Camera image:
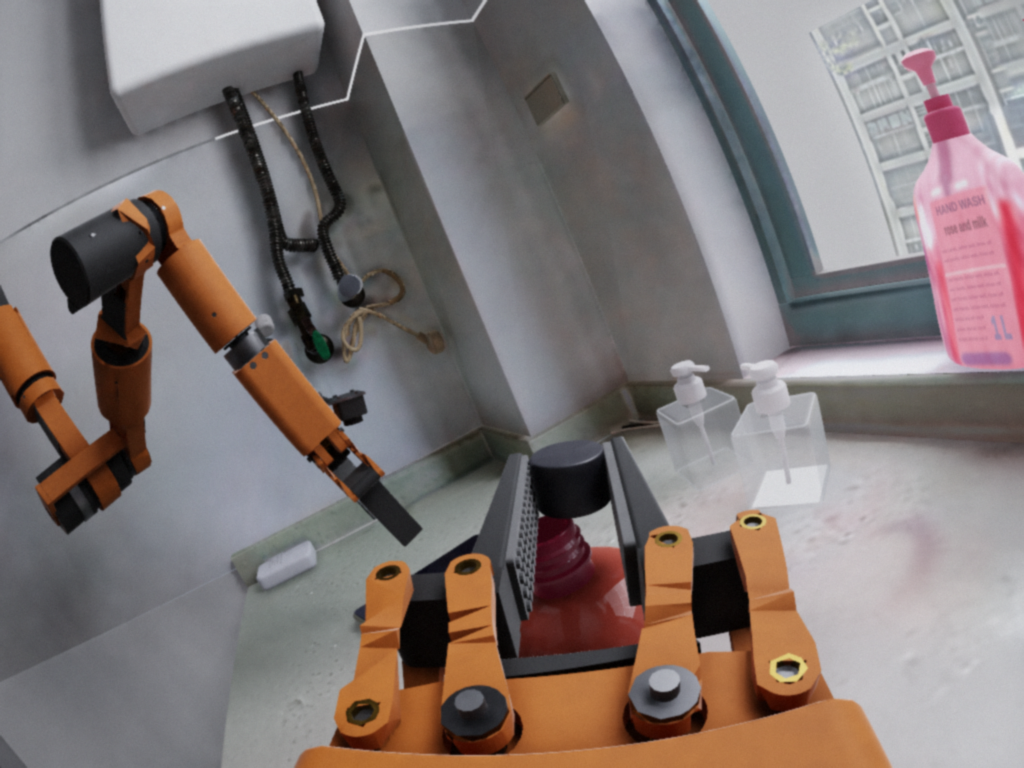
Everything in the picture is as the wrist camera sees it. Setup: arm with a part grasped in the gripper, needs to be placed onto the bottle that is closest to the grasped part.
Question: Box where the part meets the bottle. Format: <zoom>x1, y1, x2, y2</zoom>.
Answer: <zoom>490, 410, 690, 610</zoom>
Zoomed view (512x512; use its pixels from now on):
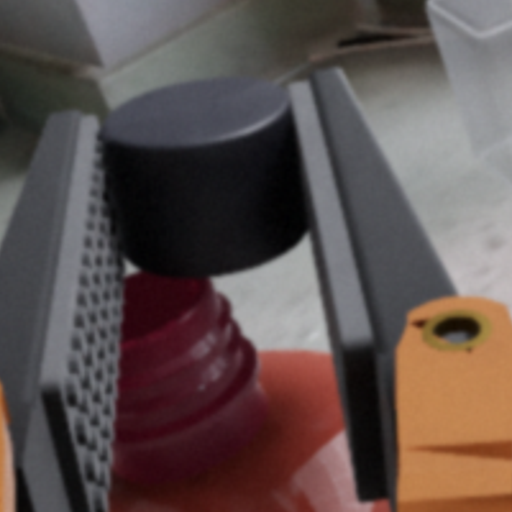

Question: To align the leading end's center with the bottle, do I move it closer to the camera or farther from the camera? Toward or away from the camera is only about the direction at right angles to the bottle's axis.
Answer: closer

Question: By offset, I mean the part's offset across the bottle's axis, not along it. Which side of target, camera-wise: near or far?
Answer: Far.

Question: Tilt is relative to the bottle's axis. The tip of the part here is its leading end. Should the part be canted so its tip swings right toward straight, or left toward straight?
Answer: Right

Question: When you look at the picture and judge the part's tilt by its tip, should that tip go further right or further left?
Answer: The tip should go further right.

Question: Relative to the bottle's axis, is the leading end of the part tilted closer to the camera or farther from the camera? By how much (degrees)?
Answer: 1° farther

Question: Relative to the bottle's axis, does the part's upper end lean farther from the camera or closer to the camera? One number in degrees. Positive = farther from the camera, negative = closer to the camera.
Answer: -1
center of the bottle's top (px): [133, 307]
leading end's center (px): [216, 235]
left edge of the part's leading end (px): [122, 256]
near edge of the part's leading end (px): [236, 274]
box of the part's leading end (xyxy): [122, 195, 311, 280]
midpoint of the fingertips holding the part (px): [206, 168]
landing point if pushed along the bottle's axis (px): [224, 253]
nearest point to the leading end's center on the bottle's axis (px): [124, 288]
